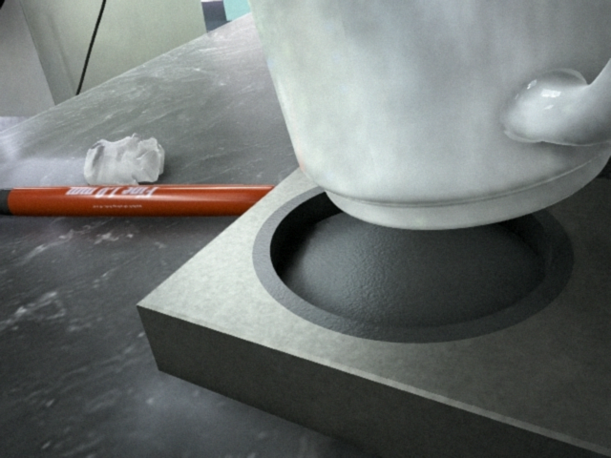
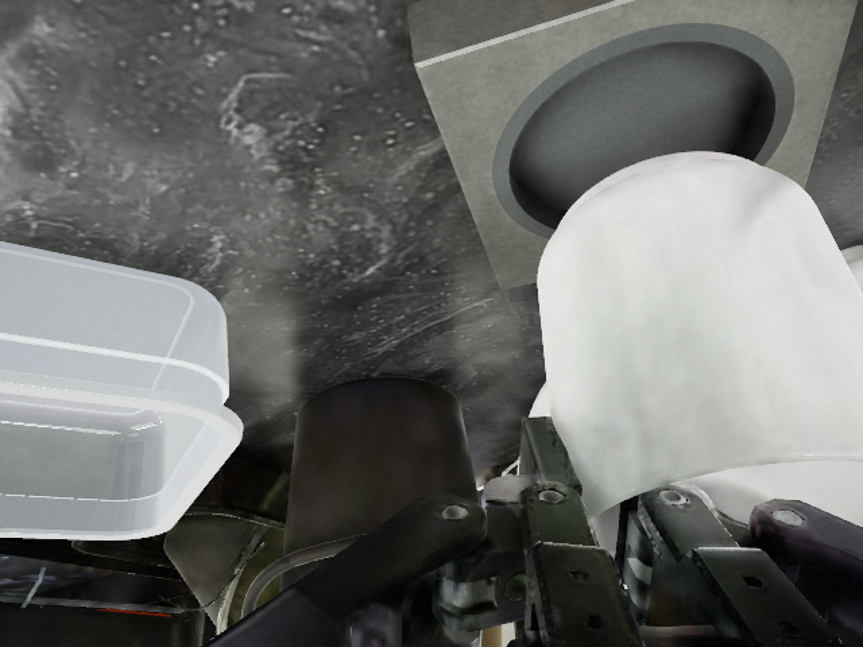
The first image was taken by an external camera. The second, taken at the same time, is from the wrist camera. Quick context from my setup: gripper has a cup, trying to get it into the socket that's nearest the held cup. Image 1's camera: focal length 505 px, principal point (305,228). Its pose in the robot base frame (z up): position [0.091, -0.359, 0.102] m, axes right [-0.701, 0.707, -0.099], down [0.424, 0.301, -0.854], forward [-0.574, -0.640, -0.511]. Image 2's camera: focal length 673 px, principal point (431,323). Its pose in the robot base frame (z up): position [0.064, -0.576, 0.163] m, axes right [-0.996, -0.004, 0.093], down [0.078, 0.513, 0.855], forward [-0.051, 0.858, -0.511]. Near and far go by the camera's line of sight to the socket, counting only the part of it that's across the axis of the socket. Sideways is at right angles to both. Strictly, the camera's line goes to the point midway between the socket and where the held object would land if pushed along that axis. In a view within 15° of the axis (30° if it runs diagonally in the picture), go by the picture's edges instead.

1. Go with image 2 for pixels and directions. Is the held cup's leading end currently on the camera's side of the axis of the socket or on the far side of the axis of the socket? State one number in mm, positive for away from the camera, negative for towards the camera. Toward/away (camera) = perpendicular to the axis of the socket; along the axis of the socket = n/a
13.2
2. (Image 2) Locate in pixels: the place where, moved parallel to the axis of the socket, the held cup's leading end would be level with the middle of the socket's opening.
(644,181)
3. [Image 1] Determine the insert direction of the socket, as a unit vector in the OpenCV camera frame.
[0.10, 0.85, 0.51]
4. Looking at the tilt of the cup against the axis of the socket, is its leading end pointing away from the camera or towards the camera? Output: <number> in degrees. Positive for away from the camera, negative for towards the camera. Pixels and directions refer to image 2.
9
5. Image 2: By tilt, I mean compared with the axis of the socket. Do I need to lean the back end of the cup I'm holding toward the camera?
No.
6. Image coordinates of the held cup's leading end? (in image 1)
(456,160)
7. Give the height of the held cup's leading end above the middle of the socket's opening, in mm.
23.6 mm
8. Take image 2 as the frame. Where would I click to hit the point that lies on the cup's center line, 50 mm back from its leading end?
(705,384)
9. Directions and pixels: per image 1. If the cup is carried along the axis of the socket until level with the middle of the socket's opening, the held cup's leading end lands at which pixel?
(451,239)
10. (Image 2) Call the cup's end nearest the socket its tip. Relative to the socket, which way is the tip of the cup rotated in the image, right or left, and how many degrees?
Right, 2 degrees
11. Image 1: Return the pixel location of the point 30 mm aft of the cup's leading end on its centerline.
(440,39)
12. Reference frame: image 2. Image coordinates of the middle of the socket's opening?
(637,154)
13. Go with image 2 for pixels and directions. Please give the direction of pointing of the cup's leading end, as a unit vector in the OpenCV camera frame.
[0.01, -0.79, 0.62]
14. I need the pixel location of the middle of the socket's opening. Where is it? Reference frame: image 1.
(403,235)
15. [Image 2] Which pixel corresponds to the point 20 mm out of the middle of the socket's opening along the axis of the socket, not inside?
(655,205)
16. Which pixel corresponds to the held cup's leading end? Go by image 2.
(665,241)
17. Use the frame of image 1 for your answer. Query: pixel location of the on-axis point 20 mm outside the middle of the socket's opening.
(403,170)
